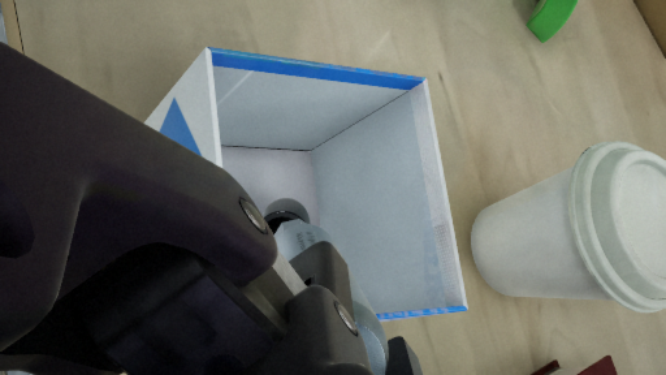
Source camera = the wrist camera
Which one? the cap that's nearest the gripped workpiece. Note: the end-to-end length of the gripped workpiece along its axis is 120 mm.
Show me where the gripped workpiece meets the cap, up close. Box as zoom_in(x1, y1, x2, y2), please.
zoom_in(220, 150, 360, 290)
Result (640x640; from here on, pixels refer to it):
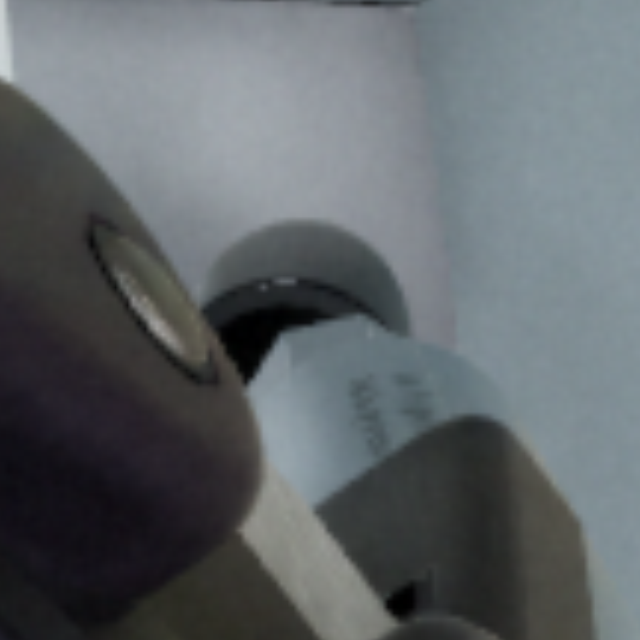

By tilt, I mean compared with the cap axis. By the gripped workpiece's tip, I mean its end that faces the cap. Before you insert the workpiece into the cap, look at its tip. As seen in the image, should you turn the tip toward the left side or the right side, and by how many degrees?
The right side, 4 degrees

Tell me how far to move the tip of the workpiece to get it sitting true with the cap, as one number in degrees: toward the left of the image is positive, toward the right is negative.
-4°

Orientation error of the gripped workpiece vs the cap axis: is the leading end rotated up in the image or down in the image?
Down

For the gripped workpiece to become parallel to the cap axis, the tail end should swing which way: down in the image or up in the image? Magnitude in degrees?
3 degrees down

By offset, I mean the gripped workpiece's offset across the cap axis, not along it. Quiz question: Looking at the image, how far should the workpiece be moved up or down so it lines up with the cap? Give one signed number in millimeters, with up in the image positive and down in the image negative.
-4 mm

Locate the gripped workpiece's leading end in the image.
(343, 416)

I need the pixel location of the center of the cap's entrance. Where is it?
(285, 406)

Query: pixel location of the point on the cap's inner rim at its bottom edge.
(286, 508)

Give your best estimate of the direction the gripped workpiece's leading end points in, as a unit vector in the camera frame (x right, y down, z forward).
[-0.11, -0.11, 0.99]

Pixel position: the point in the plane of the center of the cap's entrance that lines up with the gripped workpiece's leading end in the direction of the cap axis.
(350, 359)
